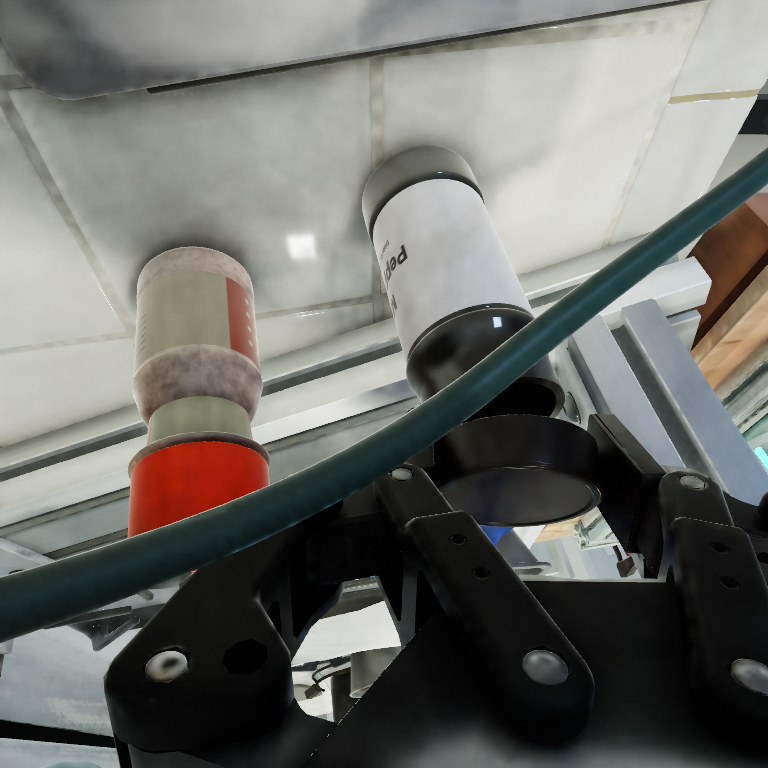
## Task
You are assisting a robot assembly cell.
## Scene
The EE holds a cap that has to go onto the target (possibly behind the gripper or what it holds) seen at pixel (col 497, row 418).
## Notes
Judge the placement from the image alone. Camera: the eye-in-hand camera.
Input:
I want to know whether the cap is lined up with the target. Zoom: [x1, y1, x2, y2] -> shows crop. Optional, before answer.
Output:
[330, 290, 640, 600]
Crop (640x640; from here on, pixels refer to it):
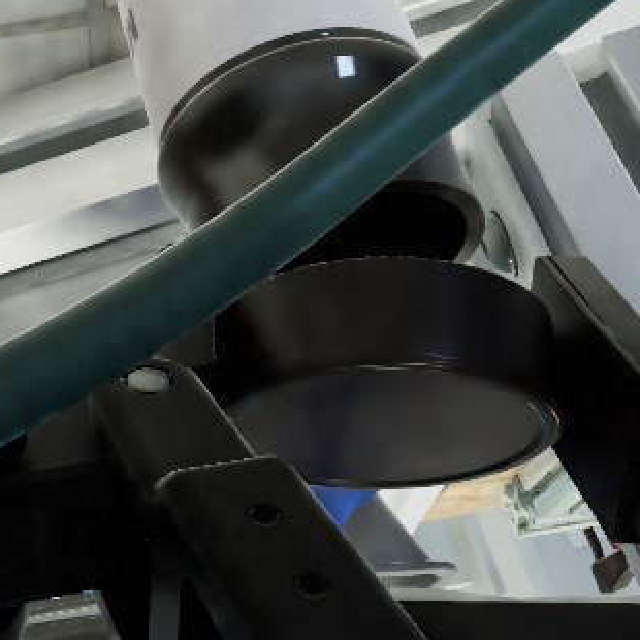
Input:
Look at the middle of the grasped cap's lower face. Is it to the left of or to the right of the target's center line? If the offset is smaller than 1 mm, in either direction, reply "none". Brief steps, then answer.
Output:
Leading end at (375, 337), target at (345, 266)
Gap along the axis ≈ 11.6 mm
Pushed straight on, it lands at (348, 264)
Its miss has a component of 3.2 px right
Scale that way ≈ 7.24 px/mm
Offset = 3.2 / 7.24 = 0.4 mm
Final answer: none
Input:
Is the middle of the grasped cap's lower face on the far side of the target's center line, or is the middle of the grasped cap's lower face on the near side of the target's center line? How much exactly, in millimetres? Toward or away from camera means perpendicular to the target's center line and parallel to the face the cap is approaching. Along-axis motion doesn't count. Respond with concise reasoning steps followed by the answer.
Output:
Leading end at (375, 337), target at (345, 266)
Gap along the axis ≈ 11.6 mm
Pushed straight on, it lands at (348, 264)
Its miss has a component of 0.9 px to the near side
Scale that way ≈ 3.28 px/mm
Offset = 0.9 / 3.28 = 0.3 mm
Final answer: 0.3 mm to the near side
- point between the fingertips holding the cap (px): (360, 305)
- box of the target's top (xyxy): [207, 180, 485, 337]
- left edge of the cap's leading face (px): (213, 351)
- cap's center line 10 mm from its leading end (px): (379, 407)
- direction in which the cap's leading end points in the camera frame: [0.06, -0.85, 0.53]
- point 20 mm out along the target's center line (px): (393, 394)
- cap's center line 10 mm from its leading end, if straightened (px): (400, 404)
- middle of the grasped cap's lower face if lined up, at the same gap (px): (372, 338)
